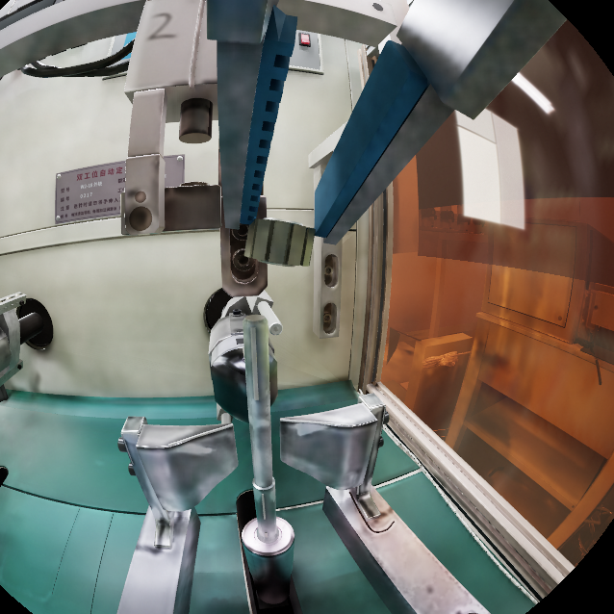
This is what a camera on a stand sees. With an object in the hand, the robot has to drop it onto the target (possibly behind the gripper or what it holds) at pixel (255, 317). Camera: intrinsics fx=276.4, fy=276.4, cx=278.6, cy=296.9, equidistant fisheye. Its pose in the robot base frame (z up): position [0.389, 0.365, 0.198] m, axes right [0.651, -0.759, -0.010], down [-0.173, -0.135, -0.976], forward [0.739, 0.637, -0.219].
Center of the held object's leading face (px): (276, 263)
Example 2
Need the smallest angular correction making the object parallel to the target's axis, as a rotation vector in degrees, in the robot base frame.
[-7, -7, 0]
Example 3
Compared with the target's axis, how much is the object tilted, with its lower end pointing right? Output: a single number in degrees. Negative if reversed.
-10
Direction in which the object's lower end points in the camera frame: [-0.16, 0.97, 0.20]
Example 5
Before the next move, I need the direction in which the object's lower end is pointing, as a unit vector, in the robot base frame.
[-0.12, 0.12, -0.99]
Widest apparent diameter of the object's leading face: 66 px
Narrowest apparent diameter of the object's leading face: 6 px
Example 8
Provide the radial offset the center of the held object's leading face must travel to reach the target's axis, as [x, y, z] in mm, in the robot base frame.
[-1.4, 7.1, 0.0]
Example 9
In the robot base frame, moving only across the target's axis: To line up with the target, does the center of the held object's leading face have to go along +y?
Yes
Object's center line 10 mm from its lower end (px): (282, 226)
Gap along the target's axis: 15.8 mm
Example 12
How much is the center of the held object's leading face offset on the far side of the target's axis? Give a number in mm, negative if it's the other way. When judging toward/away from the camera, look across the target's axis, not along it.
-3.9
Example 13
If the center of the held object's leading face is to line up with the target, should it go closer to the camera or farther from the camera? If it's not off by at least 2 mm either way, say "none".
Farther
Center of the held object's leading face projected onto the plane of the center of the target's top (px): (276, 320)
